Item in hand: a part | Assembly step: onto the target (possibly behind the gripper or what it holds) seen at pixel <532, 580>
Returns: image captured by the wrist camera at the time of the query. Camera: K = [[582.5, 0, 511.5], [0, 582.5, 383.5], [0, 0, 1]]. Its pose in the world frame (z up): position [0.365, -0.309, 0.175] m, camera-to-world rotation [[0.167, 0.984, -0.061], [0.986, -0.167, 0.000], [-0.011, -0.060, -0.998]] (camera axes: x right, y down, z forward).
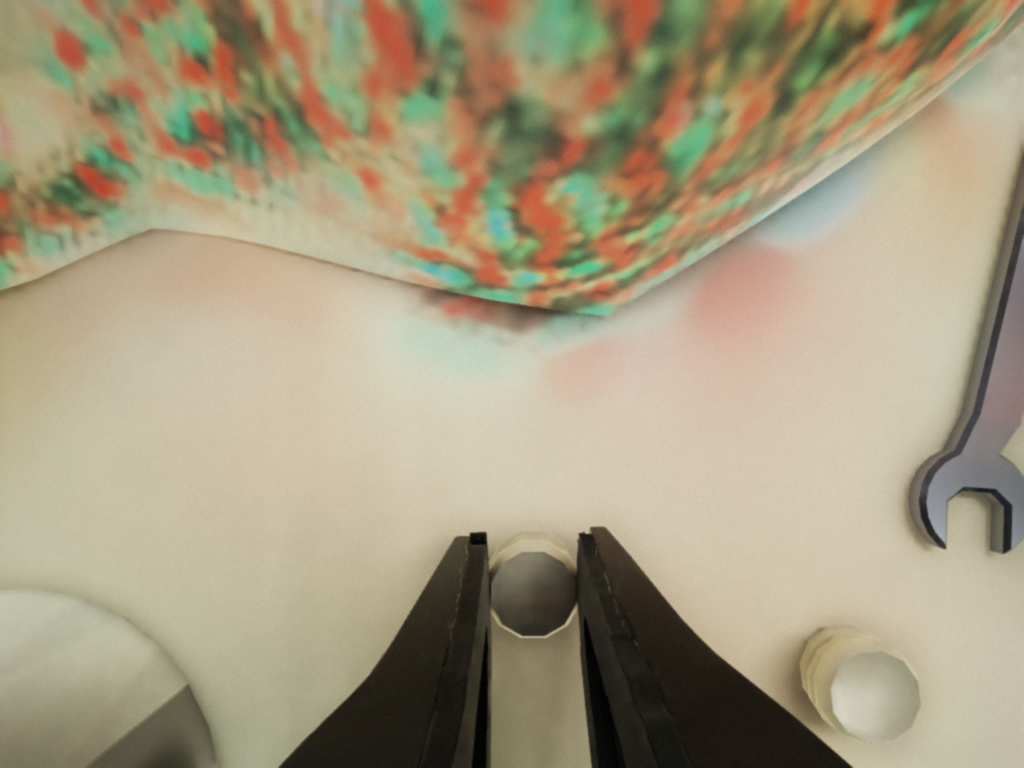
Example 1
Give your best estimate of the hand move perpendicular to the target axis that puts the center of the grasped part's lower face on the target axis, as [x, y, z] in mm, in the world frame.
[0.2, 0.0, 0.0]

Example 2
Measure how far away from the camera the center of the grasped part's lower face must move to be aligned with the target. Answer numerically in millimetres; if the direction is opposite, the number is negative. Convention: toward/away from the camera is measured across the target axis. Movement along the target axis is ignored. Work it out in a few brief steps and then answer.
Leading end at (532, 584), target at (532, 580)
Gap along the axis ≈ 3.3 mm
Pushed straight on, it lands at (532, 579)
Its miss has a component of 1.3 px towards the camera
Scale that way ≈ 5.71 px/mm
Offset = 1.3 / 5.71 = 0.2 mm
Final answer: 0.2

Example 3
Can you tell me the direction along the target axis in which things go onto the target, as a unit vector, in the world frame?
[0.00, 0.00, -1.00]

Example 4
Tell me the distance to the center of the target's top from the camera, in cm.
11.0 cm

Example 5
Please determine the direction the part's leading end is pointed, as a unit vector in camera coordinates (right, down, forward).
[0.01, 0.00, 1.00]

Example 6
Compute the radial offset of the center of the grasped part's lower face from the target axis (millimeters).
0.2
